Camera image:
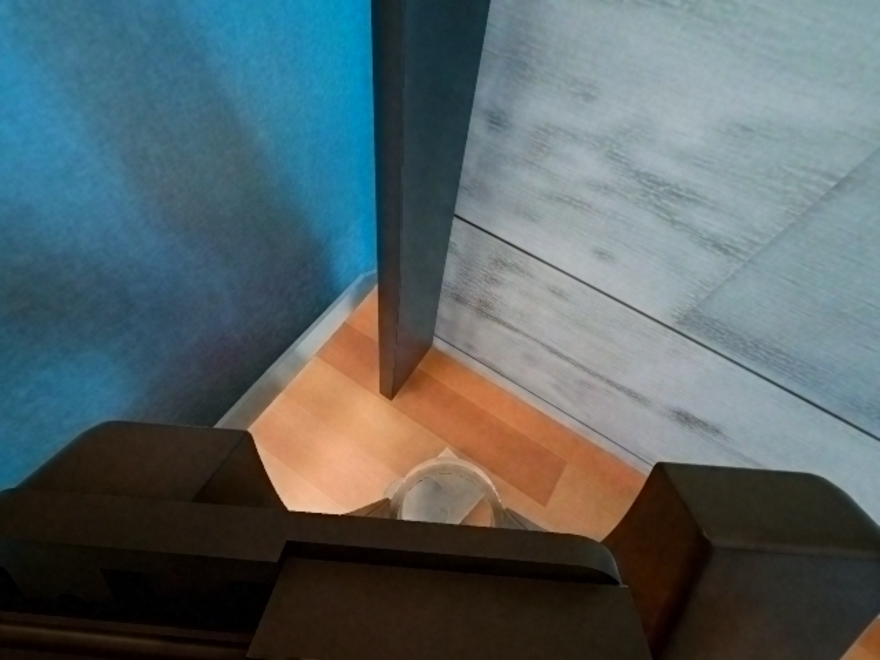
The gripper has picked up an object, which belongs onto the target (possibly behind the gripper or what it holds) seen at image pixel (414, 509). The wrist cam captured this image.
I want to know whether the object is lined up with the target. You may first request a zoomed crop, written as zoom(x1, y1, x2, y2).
zoom(320, 430, 530, 640)
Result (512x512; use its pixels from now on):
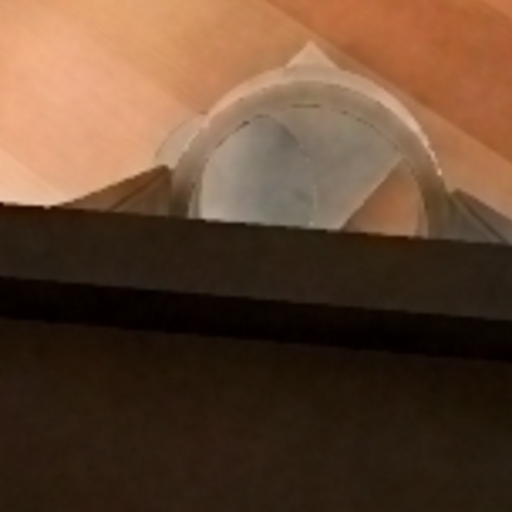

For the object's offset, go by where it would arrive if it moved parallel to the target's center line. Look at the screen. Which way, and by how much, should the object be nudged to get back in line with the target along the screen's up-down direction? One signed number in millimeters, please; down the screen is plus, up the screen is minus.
-2.7 mm

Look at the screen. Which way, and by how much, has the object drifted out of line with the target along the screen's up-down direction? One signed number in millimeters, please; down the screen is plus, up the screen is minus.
+2.7 mm

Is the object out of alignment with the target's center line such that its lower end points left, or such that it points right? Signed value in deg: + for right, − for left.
6

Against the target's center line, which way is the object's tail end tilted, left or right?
left

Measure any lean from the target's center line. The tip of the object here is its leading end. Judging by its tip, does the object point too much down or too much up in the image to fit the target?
up

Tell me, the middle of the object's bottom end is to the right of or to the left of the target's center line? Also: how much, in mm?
right, 11.4 mm

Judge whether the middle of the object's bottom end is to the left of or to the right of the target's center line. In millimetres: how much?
right, 11.4 mm

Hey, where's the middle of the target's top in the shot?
(230, 194)

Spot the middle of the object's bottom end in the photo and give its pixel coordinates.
(308, 201)

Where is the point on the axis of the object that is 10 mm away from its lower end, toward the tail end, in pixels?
(307, 221)

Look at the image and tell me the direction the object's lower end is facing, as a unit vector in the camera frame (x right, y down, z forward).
[0.03, 0.14, 0.99]

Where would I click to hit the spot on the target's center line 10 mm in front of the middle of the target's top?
(232, 188)

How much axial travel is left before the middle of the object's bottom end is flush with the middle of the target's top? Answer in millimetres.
Can't tell exactly when looking along the axis: about 3 to 23 mm. A side view would help.

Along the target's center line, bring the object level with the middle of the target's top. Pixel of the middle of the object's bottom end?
(298, 212)

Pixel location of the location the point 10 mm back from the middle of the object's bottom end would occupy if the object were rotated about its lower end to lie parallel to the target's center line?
(315, 194)
